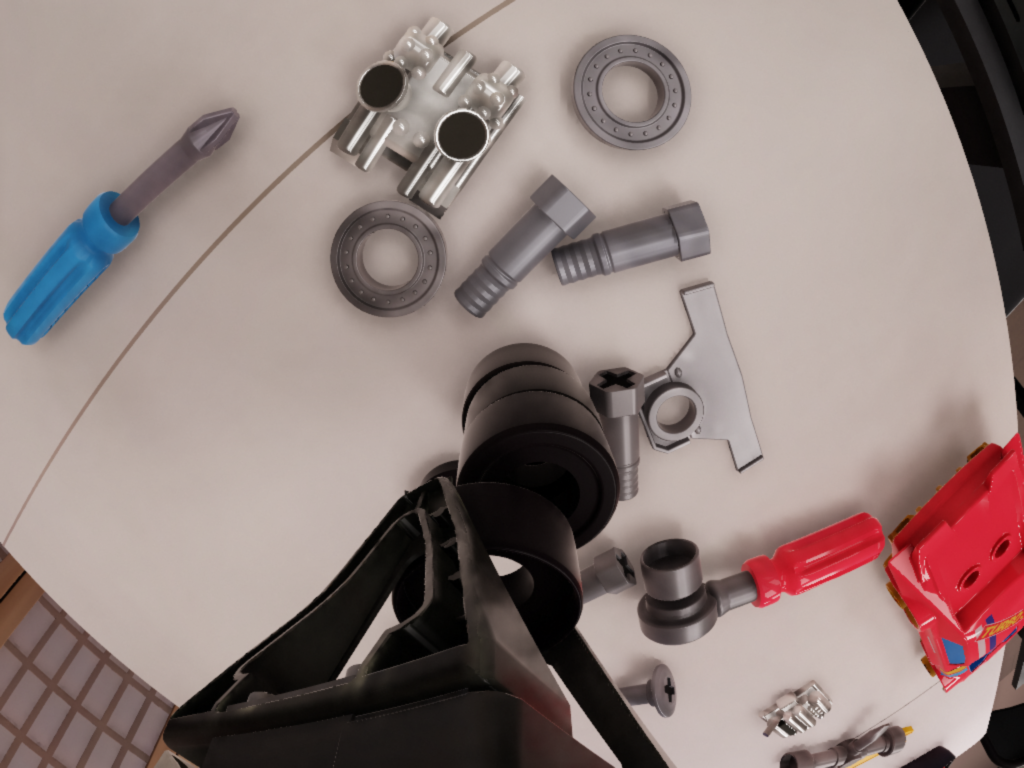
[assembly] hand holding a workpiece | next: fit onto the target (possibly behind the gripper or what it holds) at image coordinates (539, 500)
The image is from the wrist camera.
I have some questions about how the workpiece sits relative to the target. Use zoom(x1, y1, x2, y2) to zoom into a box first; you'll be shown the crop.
zoom(330, 320, 760, 750)
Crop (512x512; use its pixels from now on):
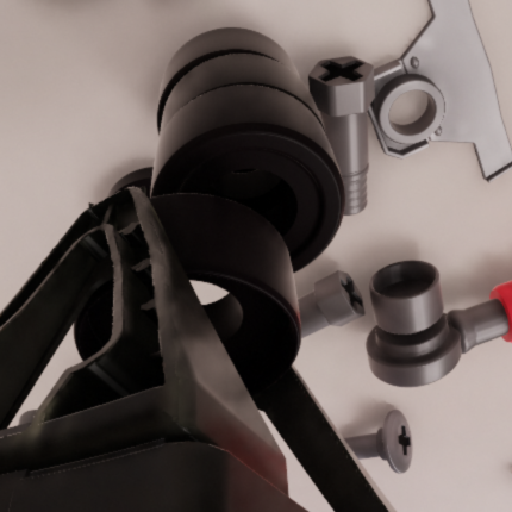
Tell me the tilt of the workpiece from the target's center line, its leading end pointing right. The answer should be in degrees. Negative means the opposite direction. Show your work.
Leading end at [189, 267]
10 mm back along its center line: [188, 300]
If it were straight, that would be at [188, 297]
The difference has a component of 0.8 px left
At about 4.77 px/mm, that's 0.8 / 4.77 = 0.2 mm
Its tail end leans asin(0.2 / 10) = 1° that way, so its leading end points right
So: +1
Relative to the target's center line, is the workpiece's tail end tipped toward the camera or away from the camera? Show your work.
Leading end at [189, 267]
10 mm back along its center line: [188, 300]
If it were straight, that would be at [188, 297]
The difference has a component of 2.9 px away from the camera
At about 3.47 px/mm, that's 2.9 / 3.47 = 0.8 mm
Its tail end leans asin(0.8 / 10) = 5° that way, so its leading end points toward the camera
So: Away
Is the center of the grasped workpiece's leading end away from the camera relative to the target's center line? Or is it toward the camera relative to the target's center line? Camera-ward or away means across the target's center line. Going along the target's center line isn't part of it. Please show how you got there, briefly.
Leading end at [189, 267], target at [249, 214]
Gap along the axis ≈ 7.4 mm
Pushed straight on, it lands at [189, 247]
Its miss has a component of 29.6 px away from the camera
Scale that way ≈ 3.51 px/mm
Offset = 29.6 / 3.51 = 8.4 mm
So: Away
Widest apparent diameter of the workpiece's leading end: 200 px
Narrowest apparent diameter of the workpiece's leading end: 142 px
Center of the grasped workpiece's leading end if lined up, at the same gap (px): [251, 234]
